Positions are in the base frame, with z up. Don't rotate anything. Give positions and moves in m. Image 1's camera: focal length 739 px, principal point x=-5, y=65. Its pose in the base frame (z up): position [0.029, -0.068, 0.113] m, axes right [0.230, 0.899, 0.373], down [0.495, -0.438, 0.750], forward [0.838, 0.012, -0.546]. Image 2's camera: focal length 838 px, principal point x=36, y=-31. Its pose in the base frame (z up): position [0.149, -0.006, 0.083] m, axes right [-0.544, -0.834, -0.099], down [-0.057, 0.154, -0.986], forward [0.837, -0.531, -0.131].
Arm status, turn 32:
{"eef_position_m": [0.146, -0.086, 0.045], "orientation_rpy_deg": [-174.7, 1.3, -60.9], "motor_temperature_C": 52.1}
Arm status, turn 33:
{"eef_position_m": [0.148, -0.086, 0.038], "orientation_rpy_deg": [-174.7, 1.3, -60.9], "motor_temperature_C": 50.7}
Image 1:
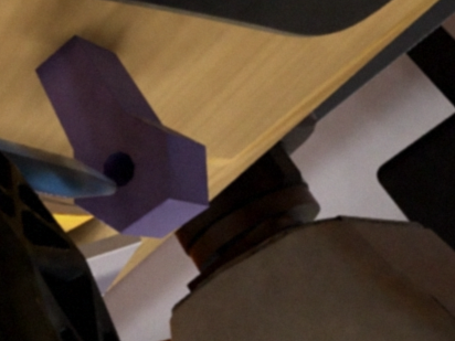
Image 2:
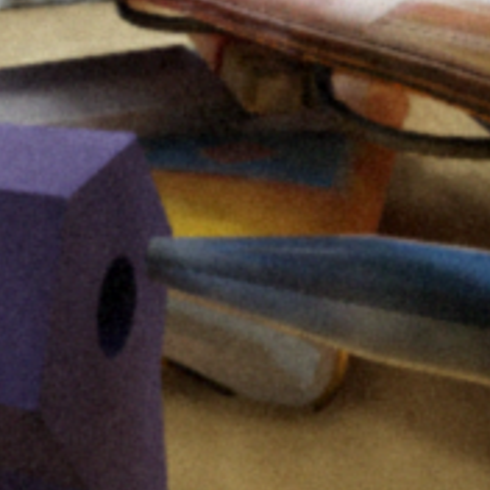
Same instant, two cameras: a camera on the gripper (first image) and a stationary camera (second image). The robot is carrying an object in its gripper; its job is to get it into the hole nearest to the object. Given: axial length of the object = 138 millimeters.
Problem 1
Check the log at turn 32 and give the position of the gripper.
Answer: [0.146, -0.086, 0.045]
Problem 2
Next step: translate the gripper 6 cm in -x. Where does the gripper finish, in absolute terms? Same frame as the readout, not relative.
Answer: [0.088, -0.086, 0.038]
